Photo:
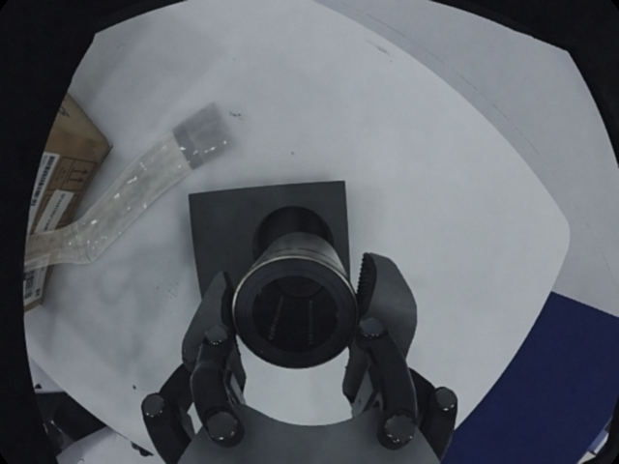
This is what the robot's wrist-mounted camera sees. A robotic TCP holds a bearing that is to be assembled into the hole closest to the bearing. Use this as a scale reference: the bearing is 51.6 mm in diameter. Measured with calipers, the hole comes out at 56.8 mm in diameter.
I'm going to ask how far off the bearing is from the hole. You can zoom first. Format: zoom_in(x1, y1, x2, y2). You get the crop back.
zoom_in(200, 190, 380, 370)
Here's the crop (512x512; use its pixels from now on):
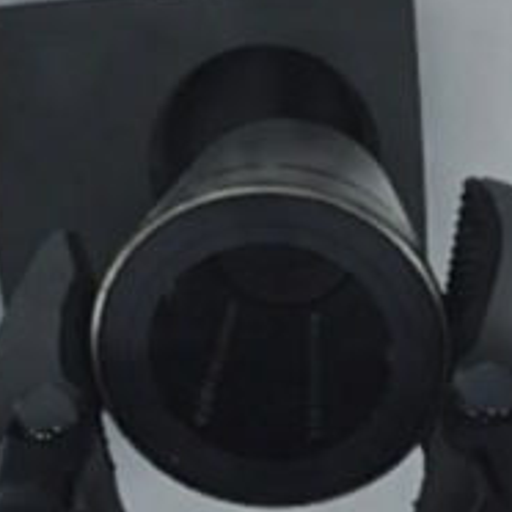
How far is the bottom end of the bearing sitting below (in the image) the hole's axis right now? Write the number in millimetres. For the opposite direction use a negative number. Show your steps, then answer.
Leading end at [285, 230], hole at [264, 162]
Gap along the axis ≈ 12.9 mm
Pushed straight in, it lands at [283, 217]
Its miss has a component of 55.1 px down in the image
Scale that way ≈ 4.03 px/mm
Offset = 55.1 / 4.03 = 13.7 mm
Final answer: 13.7
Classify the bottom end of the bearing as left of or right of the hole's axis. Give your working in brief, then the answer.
Leading end at [285, 230], hole at [264, 162]
Gap along the axis ≈ 12.9 mm
Pushed straight in, it lands at [283, 217]
Its miss has a component of 19.1 px right
Scale that way ≈ 4.12 px/mm
Offset = 19.1 / 4.12 = 4.6 mm
Final answer: Right
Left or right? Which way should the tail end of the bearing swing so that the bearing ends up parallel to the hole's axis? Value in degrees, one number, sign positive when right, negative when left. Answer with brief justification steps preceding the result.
Leading end at [285, 230]
50 mm back along its center line: [275, 311]
If it were straight, that would be at [297, 307]
The difference has a component of 22.4 px left
At about 6.13 px/mm, that's 22.4 / 6.13 = 3.7 mm
Its tail end leans asin(3.7 / 50) = 4° that way, so its leading end points right
Final answer: 4
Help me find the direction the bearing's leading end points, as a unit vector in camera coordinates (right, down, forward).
[0.00, -0.12, 0.99]
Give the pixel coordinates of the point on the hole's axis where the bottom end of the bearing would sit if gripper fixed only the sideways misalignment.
[264, 172]
